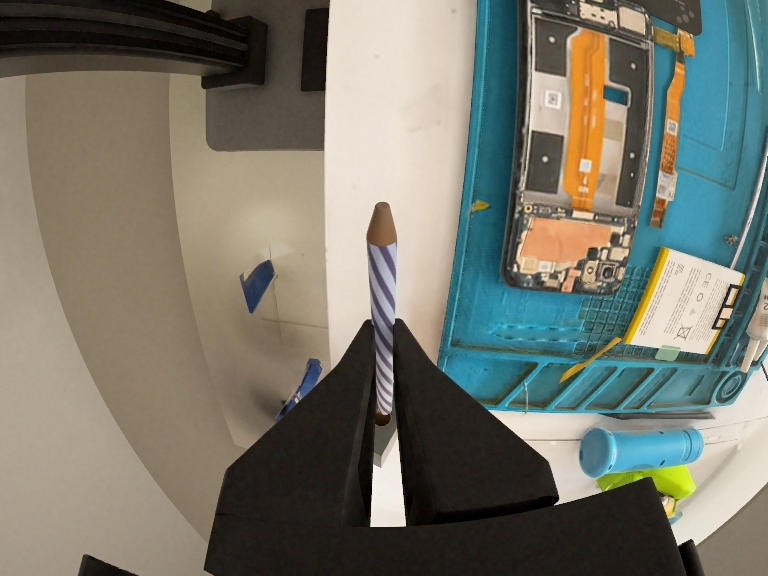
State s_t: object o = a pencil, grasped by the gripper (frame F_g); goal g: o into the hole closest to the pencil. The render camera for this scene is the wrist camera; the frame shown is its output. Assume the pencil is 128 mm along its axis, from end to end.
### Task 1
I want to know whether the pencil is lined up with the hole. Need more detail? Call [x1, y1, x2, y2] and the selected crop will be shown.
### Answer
[350, 370, 450, 470]
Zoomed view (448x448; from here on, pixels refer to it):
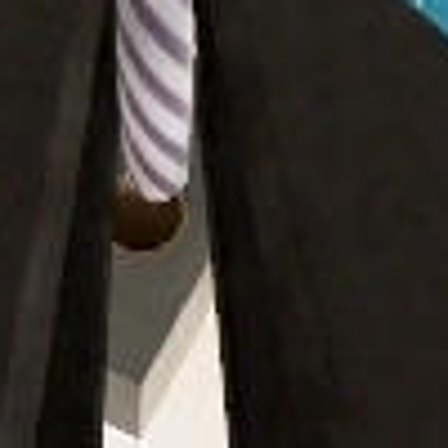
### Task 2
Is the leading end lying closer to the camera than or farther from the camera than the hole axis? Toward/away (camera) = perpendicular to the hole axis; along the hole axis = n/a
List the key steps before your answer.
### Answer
Leading end at (156, 172), hole at (141, 213)
Gap along the axis ≈ 4.5 mm
Pushed straight in, it lands at (156, 183)
Its miss has a component of 30.0 px farther from the camera
Scale that way ≈ 7.79 px/mm
Offset = 30.0 / 7.79 = 3.9 mm
Answer: farther
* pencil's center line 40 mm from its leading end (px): (154, 33)
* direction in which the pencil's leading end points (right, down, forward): [0.01, 0.64, 0.77]
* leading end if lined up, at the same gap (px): (141, 202)
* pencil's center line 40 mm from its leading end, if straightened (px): (162, 42)
